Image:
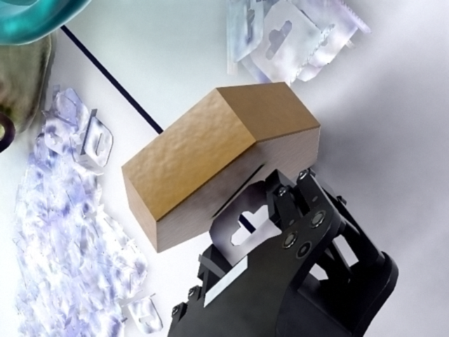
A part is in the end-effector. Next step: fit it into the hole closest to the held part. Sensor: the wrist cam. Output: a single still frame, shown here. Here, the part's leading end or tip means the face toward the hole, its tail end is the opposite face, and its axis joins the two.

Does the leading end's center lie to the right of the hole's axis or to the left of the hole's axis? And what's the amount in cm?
0.47 cm left

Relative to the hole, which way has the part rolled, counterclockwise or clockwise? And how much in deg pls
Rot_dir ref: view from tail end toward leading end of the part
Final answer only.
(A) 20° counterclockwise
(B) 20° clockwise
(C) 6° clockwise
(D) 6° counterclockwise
B

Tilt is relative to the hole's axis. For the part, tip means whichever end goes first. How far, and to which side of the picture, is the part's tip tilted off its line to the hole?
6° to the left

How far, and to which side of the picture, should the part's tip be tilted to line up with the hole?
6° to the right

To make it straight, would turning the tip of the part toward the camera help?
No

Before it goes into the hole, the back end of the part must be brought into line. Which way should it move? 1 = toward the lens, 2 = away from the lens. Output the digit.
1
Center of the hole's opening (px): (236, 192)
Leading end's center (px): (231, 202)
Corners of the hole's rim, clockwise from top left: (260, 165), (265, 163), (215, 215), (210, 217)
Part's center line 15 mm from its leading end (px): (253, 227)
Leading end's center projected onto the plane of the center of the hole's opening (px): (227, 197)
